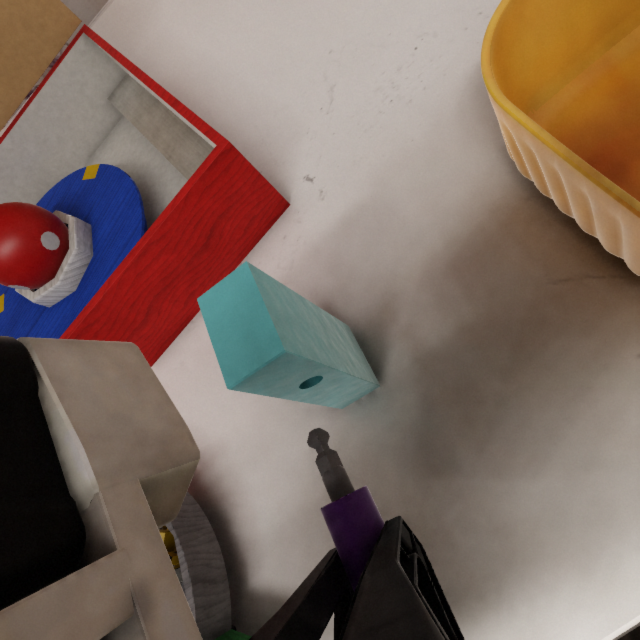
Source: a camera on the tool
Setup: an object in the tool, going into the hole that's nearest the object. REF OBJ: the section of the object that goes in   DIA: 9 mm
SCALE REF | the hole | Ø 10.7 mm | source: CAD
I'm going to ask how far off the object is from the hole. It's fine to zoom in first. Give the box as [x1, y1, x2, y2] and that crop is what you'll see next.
[230, 320, 430, 520]
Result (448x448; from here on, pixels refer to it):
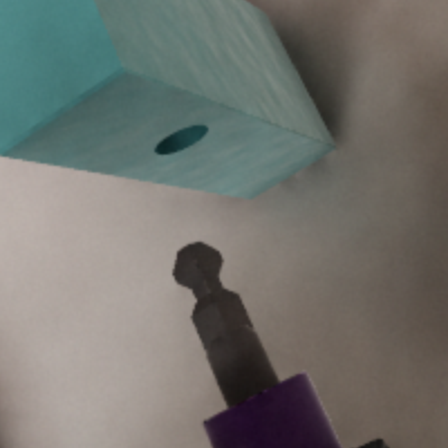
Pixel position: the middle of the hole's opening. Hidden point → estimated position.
(181, 140)
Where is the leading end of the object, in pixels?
(188, 245)
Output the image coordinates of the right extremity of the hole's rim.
(208, 128)
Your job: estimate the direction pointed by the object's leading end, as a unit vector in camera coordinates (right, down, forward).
[-0.41, -0.82, 0.39]
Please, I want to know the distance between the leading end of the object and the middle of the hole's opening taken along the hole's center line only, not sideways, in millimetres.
20.2
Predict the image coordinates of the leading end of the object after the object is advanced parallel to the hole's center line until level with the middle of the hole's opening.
(143, 139)
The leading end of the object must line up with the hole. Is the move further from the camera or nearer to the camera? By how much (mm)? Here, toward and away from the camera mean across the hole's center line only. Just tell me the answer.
8.4 mm further
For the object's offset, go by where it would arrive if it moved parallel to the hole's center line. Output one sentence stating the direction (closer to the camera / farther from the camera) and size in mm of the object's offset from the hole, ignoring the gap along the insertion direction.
The object is 8.4 mm closer to the camera.
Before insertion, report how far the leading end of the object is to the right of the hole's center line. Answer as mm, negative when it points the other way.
-6.2
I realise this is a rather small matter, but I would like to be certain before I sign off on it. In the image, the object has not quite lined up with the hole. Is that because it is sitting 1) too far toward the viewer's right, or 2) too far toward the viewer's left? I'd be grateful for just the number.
2
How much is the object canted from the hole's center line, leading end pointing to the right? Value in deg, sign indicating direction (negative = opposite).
0
